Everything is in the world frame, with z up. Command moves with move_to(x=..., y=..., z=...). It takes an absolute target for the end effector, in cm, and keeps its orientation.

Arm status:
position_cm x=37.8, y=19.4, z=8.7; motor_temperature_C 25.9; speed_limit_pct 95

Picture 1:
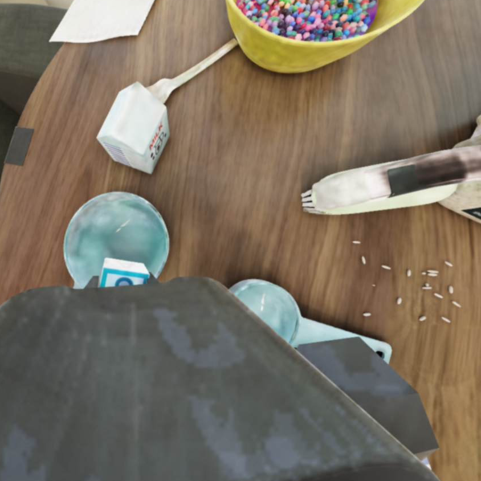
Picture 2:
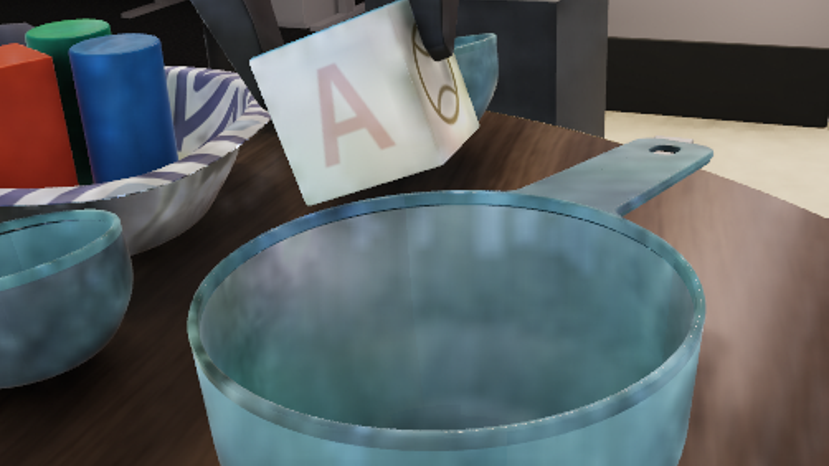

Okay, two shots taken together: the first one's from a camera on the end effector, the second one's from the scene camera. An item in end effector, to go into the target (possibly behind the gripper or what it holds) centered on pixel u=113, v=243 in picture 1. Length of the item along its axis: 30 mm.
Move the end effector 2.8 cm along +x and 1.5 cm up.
move_to(x=40.6, y=19.4, z=10.2)

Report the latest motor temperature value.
25.9 C
